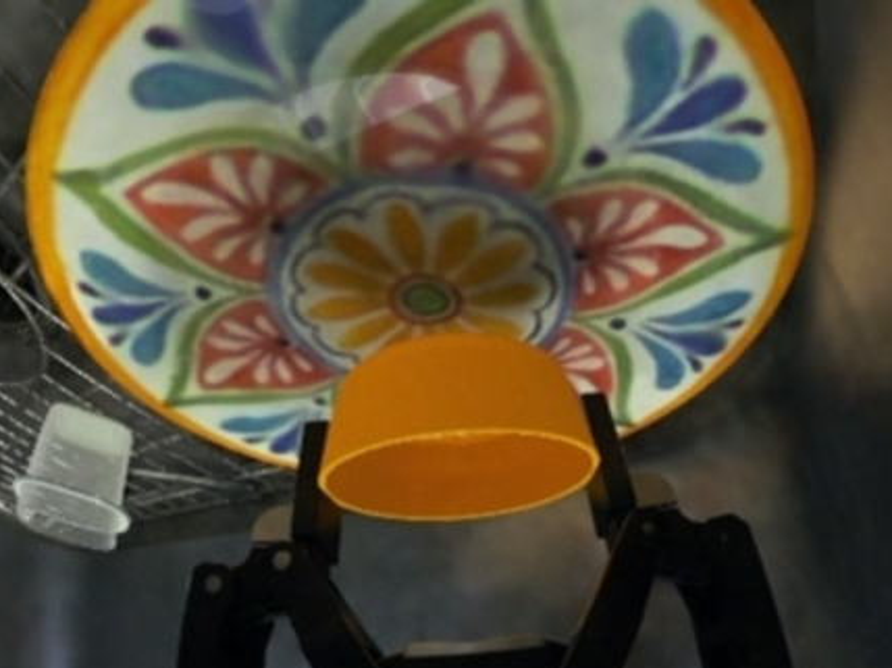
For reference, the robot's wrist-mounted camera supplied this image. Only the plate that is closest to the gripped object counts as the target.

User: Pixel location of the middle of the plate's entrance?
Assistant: [410, 330]
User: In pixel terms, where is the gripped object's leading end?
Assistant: [452, 392]
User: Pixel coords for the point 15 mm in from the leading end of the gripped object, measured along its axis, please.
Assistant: [456, 440]
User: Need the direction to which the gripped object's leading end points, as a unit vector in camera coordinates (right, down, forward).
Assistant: [-0.09, -0.89, 0.45]
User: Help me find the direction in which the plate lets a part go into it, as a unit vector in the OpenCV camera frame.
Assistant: [-0.08, -0.84, 0.53]
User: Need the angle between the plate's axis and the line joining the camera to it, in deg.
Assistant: 50
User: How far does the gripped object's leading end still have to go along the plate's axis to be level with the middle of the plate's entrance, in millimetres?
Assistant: 29.1 mm
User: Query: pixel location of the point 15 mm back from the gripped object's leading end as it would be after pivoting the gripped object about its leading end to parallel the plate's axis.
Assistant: [455, 438]
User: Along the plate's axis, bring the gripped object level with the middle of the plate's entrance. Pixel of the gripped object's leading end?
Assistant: [448, 317]
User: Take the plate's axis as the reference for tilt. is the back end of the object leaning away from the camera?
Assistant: yes
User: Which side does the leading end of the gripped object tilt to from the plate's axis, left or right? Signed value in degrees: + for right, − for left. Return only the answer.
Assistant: -1
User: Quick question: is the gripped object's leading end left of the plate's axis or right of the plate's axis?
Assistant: right
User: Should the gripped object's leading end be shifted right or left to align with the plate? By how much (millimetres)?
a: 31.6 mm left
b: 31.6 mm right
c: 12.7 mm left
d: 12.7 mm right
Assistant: c
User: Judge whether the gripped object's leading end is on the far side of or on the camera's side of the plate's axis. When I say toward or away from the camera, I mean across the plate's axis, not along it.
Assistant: camera's side
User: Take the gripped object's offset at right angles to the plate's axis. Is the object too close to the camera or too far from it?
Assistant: Too close
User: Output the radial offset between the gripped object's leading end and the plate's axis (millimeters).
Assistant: 14.0
